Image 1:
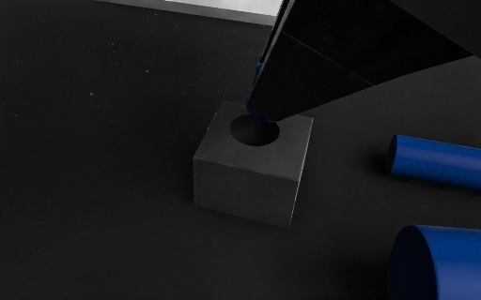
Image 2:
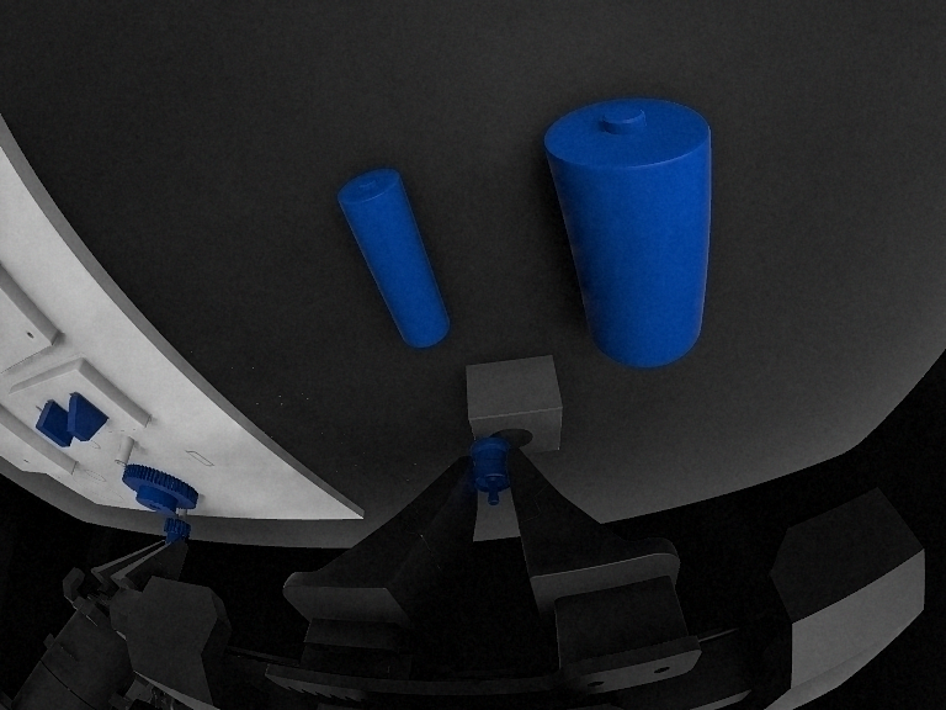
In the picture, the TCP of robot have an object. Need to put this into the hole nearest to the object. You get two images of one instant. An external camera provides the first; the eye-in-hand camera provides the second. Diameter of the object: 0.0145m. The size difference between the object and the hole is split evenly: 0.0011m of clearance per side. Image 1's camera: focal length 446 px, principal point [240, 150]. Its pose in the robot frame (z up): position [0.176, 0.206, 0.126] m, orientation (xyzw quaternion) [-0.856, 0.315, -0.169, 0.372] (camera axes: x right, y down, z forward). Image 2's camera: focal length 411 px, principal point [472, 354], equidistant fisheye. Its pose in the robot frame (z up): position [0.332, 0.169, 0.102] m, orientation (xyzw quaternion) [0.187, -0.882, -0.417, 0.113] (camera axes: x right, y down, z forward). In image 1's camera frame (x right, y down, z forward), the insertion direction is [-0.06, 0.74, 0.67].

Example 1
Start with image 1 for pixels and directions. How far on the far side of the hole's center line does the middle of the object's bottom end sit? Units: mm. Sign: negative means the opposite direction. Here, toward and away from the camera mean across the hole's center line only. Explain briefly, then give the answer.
Image 1: leading end at [266, 109], hole at [254, 129]
Image 2: leading end at [490, 447], hole at [510, 439]
Let g be the gap along the axis, d the offset away from image 1's camera, and s the offset to the right in image 1
s ≈ 3.2 mm
In image 1 it looks 7.2 mm out along the axis: 0.78 g + 0.63 d - 0.01 s = 7.2
In image 2 it looks -7.5 mm across the axis (right is positive): -0.98 d - 0.18 s = -7.5
Solving: g = 3.6 mm, d = 7.1 mm
Answer: 7.1
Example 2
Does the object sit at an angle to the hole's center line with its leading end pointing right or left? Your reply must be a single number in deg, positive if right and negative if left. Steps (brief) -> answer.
Leading end at [266, 109]
10 mm back along its center line: [273, 85]
If it were straight, that would be at [269, 84]
The difference has a component of 4.1 px right
At about 3.13 px/mm, that's 4.1 / 3.13 = 1.3 mm
Its rear end leans asin(1.3 / 10) = 7° that way, so its leading end points left
Answer: -7
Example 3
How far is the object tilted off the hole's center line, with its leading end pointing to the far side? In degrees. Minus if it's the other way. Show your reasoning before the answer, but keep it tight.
If it were straight, the object would be seen about 54° from end-on
It's seen about 53° from end-on
Its rear end leans 54 - 53 = 1° to the near side, so its leading end points to the far side
Answer: 1
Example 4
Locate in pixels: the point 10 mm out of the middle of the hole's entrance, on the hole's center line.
[257, 104]
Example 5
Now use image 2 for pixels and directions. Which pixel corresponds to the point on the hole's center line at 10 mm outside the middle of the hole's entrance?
[512, 464]
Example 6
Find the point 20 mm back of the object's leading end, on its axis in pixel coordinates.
[493, 497]
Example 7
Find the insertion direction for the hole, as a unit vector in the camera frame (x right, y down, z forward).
[-0.04, -0.78, 0.63]
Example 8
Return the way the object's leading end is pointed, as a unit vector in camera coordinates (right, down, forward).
[-0.03, -0.69, 0.73]
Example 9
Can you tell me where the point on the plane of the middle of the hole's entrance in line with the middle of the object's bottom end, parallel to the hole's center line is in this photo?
[489, 439]
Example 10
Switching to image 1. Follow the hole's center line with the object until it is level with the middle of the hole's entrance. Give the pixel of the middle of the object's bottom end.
[265, 117]
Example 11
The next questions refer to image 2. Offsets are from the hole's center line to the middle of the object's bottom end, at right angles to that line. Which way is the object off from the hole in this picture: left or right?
left
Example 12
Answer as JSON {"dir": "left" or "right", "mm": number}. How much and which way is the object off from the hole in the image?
{"dir": "left", "mm": 7.5}
